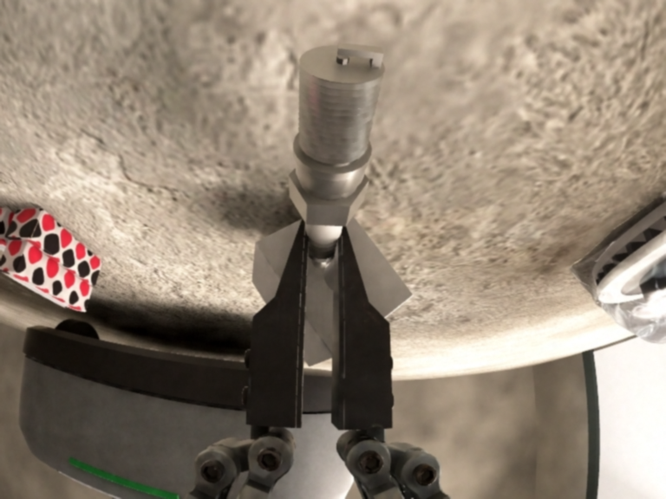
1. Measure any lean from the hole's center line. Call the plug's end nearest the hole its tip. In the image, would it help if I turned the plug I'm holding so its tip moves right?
No
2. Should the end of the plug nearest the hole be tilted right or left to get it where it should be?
left
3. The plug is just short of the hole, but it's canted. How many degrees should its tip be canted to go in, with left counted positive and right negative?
+11°
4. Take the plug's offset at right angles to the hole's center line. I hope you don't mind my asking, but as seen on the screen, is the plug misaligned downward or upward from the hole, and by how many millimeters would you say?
Downward, 1.8 mm
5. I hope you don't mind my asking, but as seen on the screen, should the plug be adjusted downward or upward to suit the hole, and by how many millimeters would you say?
Upward, 1.8 mm
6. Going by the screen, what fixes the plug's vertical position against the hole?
Bring it higher
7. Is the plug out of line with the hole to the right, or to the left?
left
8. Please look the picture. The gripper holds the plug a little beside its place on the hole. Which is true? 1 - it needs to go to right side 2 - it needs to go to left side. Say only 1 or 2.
1
